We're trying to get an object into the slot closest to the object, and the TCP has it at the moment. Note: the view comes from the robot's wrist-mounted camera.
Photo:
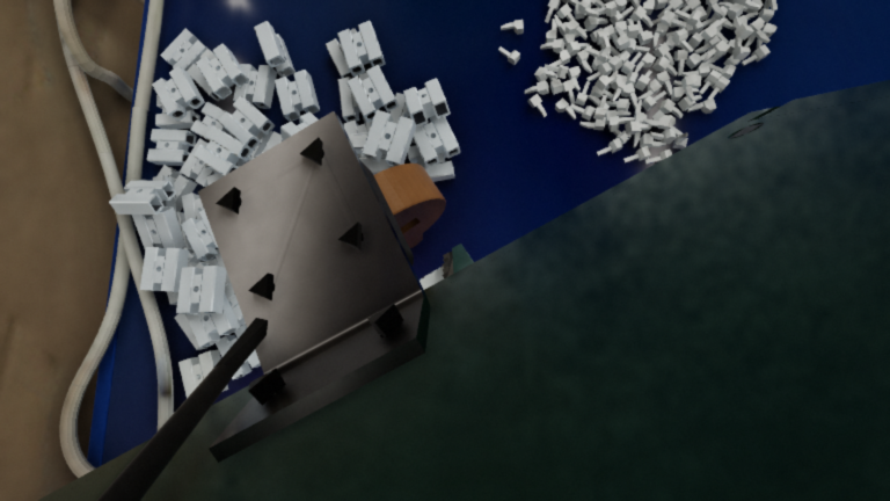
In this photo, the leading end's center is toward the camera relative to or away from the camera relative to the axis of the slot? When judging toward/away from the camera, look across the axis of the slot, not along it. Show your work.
Leading end at [430, 275], slot at [396, 234]
Gap along the axis ≈ 22.6 mm
Pushed straight in, it lands at [399, 228]
Its miss has a component of 3.5 px toward the camera
Scale that way ≈ 0.69 px/mm
Offset = 3.5 / 0.69 = 5.1 mm
=> toward
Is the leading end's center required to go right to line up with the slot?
no
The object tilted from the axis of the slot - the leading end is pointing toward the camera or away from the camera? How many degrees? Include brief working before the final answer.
If it were straight, the object would be seen about 81° from end-on
It's seen about 74° from end-on
Its back end leans 81 - 74 = 7° toward the camera, so its leading end points away from the camera
=> away, 7°
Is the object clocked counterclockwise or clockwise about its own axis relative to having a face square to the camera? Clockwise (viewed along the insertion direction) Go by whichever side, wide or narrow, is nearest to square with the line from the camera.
counterclockwise
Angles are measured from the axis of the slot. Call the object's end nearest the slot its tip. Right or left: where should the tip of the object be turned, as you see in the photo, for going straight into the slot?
left
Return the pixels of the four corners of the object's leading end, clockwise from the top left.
[405, 287], [450, 260], [455, 264], [411, 289]
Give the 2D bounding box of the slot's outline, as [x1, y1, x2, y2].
[371, 217, 420, 250]
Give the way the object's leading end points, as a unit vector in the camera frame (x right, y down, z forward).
[-0.45, -0.84, 0.31]
